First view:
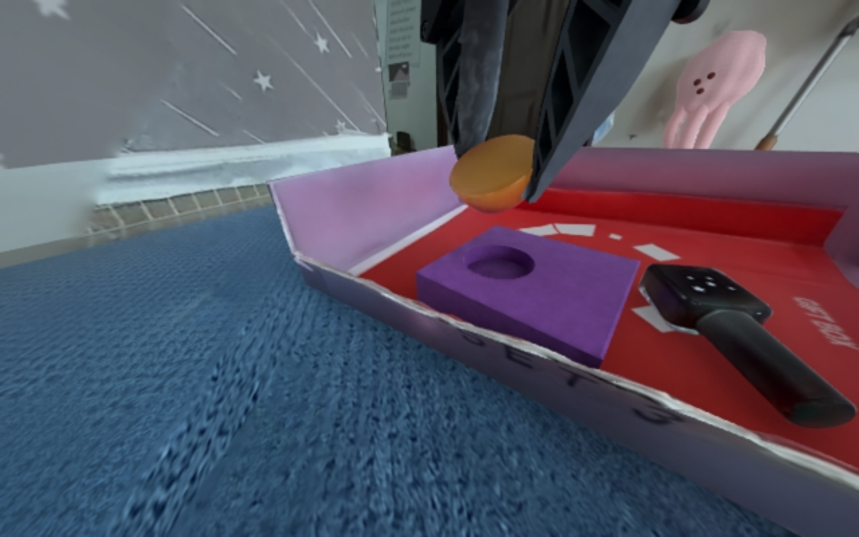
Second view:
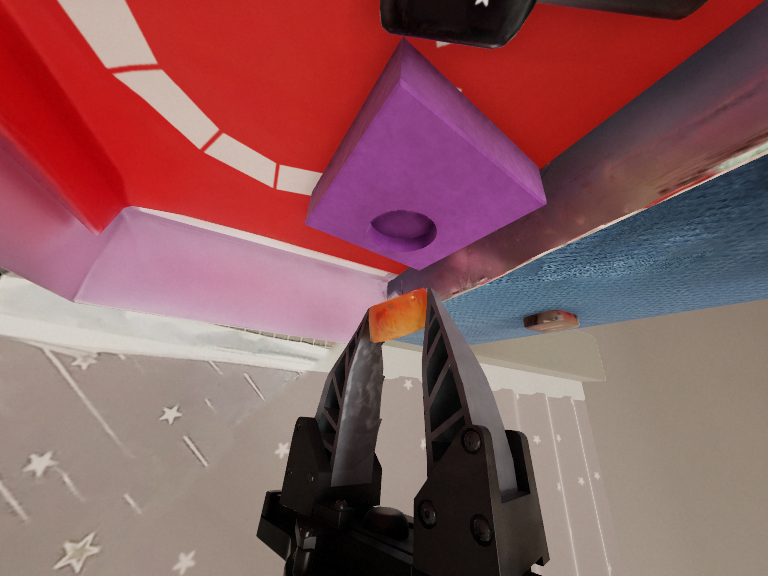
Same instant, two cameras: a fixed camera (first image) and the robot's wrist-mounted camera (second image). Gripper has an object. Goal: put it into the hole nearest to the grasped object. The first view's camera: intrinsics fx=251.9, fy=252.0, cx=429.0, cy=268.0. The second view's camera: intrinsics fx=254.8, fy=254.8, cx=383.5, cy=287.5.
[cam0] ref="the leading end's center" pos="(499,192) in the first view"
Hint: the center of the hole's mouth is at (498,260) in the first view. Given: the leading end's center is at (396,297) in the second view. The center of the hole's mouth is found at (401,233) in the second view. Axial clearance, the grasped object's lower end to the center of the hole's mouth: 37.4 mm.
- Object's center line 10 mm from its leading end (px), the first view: (494,175)
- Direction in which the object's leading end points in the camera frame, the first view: [0.43, 0.54, 0.73]
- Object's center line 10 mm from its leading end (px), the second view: (403,315)
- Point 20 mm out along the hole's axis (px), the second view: (400,264)
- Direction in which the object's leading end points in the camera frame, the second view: [-0.34, -0.94, 0.03]
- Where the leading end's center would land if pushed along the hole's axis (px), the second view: (399,236)
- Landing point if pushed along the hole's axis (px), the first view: (492,258)

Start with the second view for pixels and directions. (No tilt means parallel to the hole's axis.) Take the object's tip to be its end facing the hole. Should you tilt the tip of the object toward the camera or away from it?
away

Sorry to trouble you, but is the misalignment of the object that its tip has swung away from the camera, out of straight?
No

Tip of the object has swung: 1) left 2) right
1

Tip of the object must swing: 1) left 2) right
2

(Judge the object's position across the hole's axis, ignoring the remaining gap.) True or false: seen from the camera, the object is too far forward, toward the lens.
False

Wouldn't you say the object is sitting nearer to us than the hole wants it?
No
